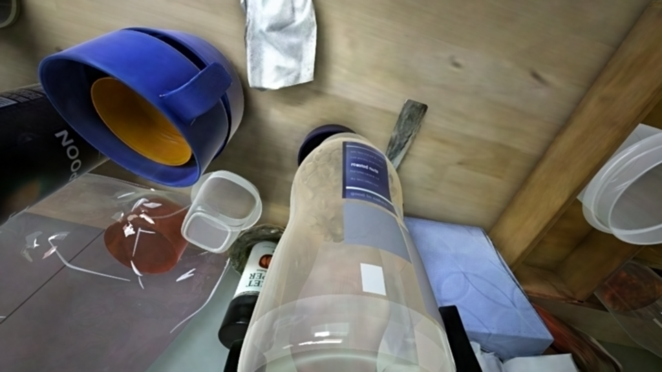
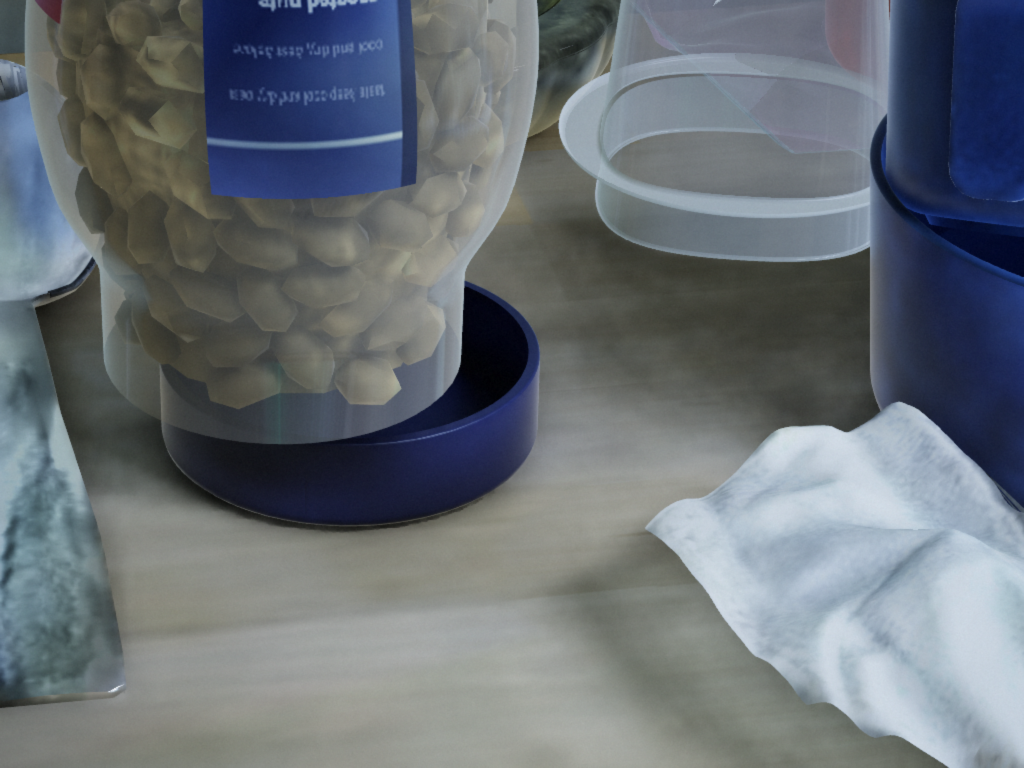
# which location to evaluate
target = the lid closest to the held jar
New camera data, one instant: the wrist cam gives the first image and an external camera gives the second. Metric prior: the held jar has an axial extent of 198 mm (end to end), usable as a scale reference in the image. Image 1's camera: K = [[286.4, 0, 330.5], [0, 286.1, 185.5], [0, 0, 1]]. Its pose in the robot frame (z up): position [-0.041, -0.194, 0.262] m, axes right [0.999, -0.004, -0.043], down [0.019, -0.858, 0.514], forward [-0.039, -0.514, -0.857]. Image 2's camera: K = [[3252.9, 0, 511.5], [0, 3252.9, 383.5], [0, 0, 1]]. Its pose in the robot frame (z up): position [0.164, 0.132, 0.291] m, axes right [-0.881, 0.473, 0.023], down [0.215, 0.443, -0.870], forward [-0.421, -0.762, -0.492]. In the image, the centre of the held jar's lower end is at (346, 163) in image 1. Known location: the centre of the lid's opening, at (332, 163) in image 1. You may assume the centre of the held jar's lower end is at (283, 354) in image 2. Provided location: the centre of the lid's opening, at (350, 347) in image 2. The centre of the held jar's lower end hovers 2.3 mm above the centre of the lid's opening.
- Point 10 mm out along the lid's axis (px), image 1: (331, 167)
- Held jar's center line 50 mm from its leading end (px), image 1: (346, 191)
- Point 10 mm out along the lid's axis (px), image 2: (350, 296)
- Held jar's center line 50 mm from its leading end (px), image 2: (279, 87)
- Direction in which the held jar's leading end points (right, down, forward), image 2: [-0.02, 0.87, 0.49]
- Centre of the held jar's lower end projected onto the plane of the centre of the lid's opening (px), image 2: (283, 366)
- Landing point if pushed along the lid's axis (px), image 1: (346, 162)
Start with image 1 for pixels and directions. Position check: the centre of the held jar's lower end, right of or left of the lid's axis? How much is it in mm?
Right, 13.1 mm
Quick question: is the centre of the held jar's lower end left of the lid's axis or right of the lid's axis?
Right
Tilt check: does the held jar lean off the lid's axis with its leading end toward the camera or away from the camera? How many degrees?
0°
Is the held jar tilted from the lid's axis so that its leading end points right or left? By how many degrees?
0°
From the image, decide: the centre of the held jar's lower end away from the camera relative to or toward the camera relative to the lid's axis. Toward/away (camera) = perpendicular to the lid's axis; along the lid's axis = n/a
Toward
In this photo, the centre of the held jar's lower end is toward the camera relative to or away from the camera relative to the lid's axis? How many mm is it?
Toward, 1.3 mm
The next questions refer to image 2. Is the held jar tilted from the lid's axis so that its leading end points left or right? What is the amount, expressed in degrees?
0°
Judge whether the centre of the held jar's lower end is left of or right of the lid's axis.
Left
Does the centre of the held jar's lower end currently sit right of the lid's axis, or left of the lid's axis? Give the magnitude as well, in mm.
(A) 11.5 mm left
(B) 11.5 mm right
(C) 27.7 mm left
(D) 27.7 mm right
A
